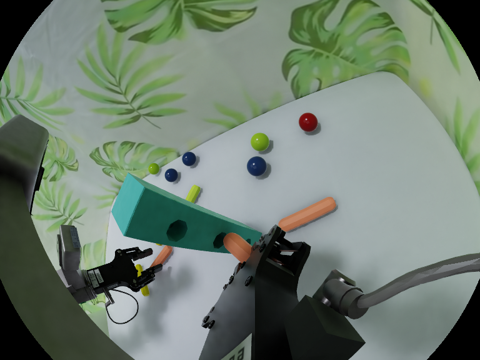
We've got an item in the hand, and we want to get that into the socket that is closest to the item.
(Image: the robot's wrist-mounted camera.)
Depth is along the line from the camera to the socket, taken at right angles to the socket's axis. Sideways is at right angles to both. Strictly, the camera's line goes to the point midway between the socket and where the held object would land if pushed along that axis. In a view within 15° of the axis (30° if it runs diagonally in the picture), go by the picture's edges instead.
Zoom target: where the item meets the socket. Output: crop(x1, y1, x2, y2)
crop(160, 180, 260, 280)
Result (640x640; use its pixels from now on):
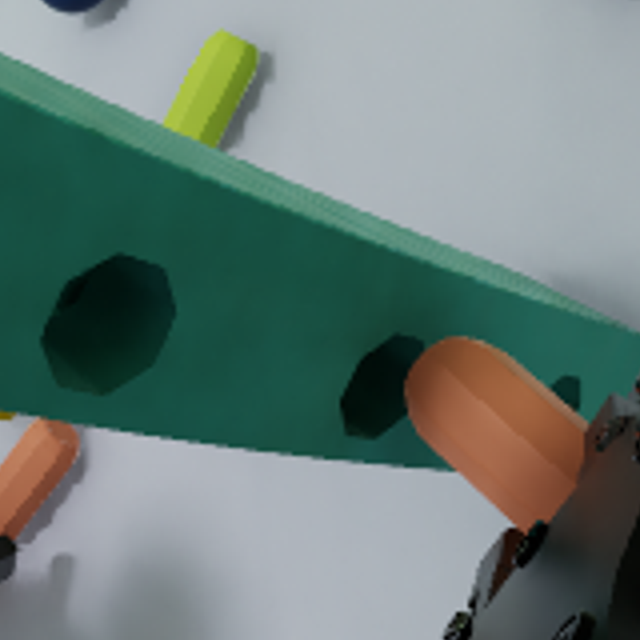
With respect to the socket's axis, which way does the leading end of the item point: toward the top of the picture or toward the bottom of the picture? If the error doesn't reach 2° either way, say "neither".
Up
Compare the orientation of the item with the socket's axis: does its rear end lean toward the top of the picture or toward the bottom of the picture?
Down
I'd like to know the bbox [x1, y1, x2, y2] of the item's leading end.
[399, 332, 468, 402]
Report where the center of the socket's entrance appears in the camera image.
(385, 387)
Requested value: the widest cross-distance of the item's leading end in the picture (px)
91
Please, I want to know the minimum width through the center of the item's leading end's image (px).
42
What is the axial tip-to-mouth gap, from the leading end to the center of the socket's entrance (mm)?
5.4
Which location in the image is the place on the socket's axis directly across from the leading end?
(407, 402)
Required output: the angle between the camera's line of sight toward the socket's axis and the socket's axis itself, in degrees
56
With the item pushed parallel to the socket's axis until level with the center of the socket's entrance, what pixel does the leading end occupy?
(411, 354)
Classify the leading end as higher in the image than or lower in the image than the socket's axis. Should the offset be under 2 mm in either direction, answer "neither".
Higher
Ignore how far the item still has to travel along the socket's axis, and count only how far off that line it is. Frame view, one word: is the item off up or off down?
up
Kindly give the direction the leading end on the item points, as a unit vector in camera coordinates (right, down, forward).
[-0.68, -0.43, 0.59]
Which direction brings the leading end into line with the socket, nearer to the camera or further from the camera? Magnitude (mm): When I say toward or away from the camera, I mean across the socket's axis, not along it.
1.2 mm nearer
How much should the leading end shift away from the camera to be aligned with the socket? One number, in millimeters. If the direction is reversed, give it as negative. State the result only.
-1.2
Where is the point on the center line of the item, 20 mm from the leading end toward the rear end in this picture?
(515, 441)
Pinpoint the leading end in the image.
(434, 367)
